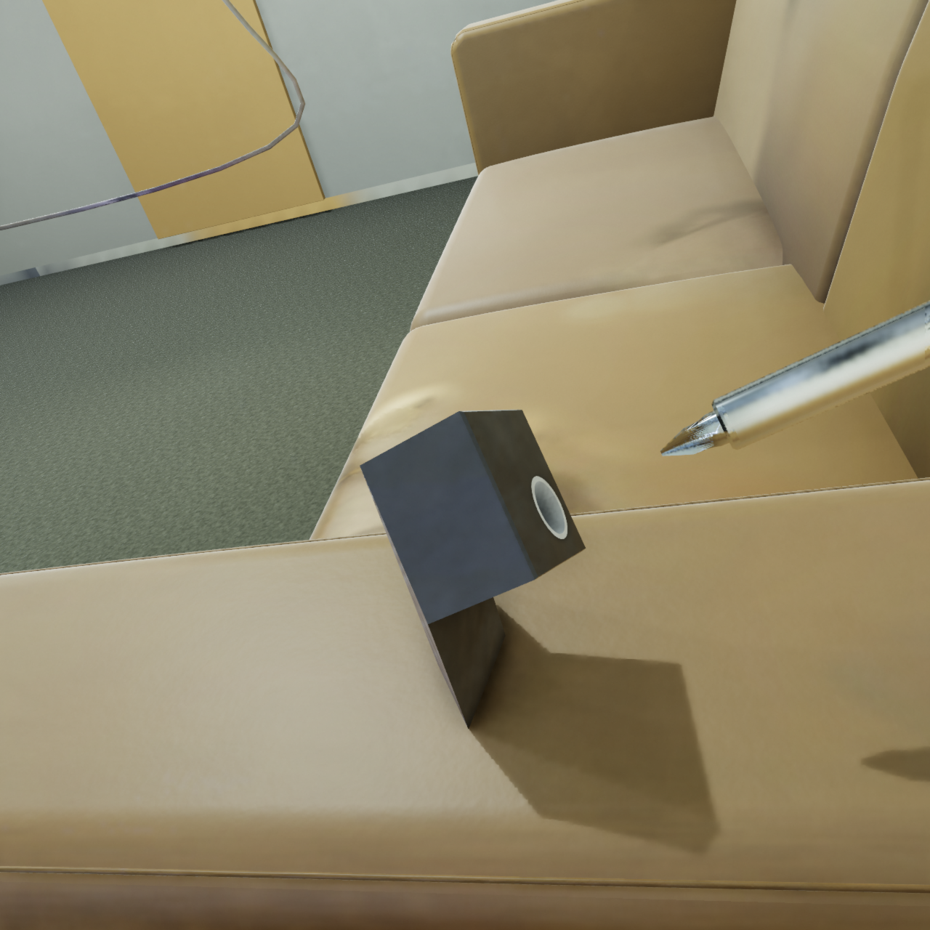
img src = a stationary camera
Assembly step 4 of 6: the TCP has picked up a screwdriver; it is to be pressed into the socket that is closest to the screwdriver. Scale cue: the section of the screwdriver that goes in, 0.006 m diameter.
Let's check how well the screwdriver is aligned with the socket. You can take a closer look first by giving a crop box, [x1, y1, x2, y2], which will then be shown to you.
[440, 300, 830, 690]
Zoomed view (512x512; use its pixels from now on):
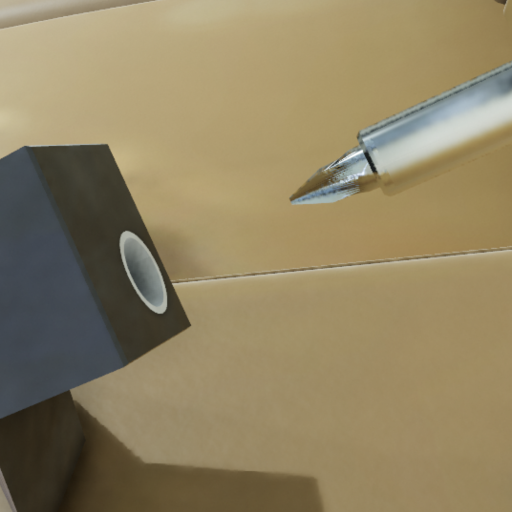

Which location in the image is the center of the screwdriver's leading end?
(290, 201)

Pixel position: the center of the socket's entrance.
(144, 271)

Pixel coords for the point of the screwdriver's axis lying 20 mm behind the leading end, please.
(439, 134)

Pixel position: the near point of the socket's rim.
(131, 277)

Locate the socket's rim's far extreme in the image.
(155, 266)

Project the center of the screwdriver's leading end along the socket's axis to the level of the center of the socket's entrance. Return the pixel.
(133, 273)

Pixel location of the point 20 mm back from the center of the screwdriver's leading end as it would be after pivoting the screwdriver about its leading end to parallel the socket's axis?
(438, 133)

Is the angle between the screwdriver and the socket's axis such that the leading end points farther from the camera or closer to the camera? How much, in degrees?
Closer, 5.2°

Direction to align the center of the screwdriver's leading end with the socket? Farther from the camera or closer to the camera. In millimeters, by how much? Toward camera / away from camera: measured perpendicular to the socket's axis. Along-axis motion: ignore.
Farther, 4.2 mm

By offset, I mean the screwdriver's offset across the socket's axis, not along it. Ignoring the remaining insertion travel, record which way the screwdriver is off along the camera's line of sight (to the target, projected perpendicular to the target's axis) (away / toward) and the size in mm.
Toward, 4.2 mm
